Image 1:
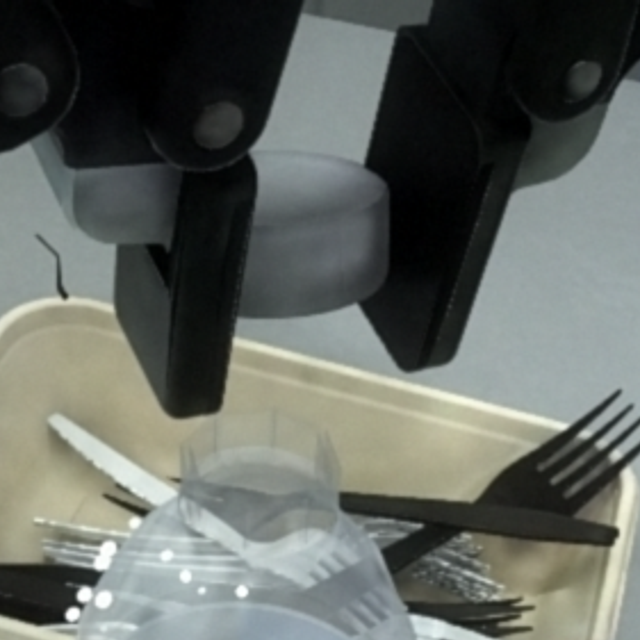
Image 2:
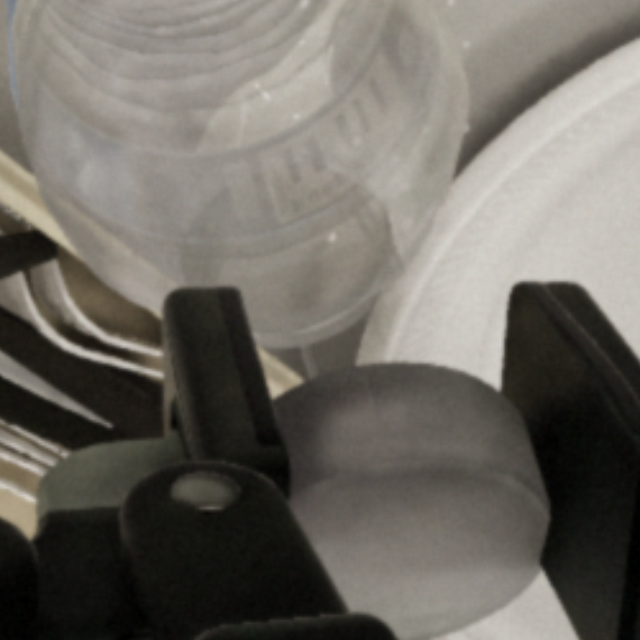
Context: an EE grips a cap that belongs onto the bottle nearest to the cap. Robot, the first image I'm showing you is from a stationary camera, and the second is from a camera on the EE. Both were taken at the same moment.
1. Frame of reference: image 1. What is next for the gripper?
Swing the cap's tail end 6° right and 12° closer to the camera, pivoting on its leading end. Shift the cap 2.6 mm farther from the camera. Then push it straight on.
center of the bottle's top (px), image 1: (262, 456)
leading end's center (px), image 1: (273, 276)
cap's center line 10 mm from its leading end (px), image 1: (270, 199)
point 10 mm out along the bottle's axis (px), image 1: (266, 403)
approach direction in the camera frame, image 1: [-0.11, 0.65, 0.76]
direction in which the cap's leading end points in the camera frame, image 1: [0.00, 0.80, 0.60]
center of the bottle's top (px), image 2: (299, 298)
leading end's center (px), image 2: (371, 460)
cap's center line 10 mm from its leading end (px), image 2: (390, 545)
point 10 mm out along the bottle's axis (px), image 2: (314, 348)
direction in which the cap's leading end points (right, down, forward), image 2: [-0.06, -0.70, 0.71]
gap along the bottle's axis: 32.8 mm
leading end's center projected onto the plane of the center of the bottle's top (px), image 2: (313, 282)
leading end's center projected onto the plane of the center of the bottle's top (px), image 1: (260, 467)
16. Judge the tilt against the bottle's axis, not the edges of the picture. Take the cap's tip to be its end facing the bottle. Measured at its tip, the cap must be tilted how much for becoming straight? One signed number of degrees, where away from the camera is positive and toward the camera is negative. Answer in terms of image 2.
+13°
